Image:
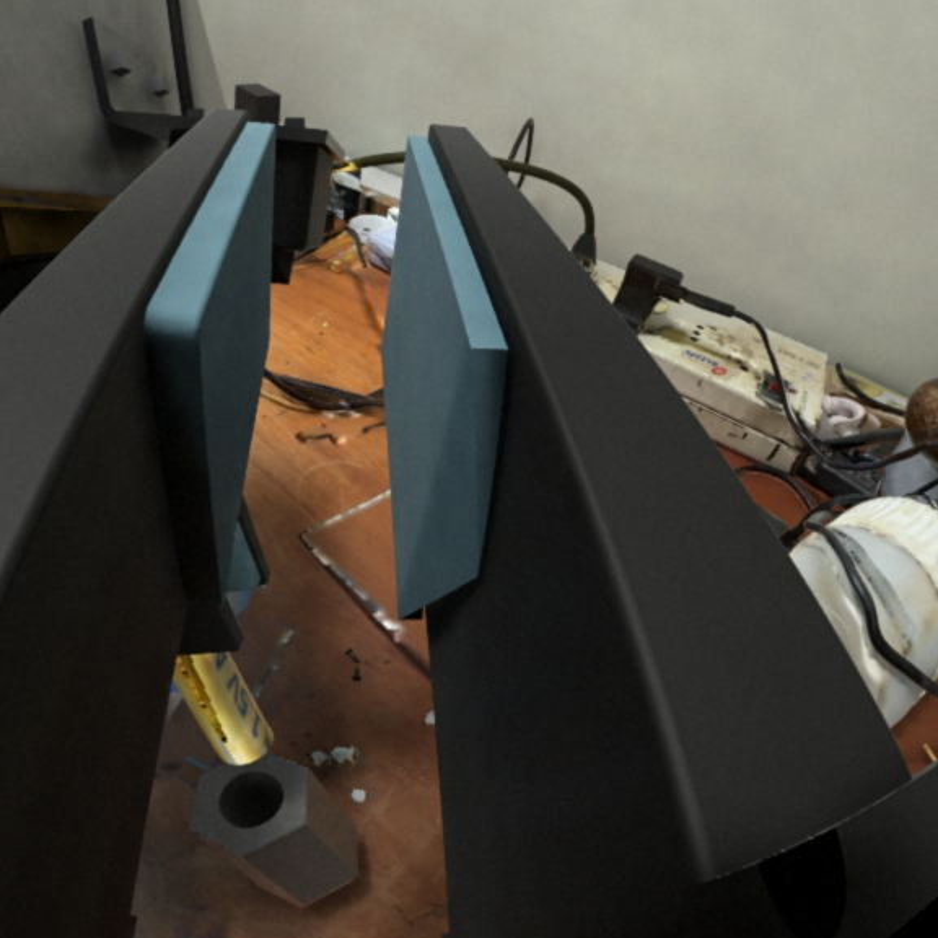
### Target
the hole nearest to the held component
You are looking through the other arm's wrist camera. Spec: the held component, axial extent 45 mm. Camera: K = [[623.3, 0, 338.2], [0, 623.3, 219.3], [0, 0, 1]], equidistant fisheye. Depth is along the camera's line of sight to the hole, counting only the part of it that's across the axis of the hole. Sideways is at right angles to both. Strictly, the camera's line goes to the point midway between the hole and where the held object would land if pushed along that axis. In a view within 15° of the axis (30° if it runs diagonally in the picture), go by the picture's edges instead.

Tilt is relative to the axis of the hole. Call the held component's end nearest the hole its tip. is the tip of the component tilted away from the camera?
no

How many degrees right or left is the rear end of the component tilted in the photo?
6.2° right.

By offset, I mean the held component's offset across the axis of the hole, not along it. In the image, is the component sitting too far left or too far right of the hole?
Right

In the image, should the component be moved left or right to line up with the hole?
Left

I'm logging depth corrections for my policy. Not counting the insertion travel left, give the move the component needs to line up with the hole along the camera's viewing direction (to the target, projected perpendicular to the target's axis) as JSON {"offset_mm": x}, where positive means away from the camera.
{"offset_mm": 6.7}
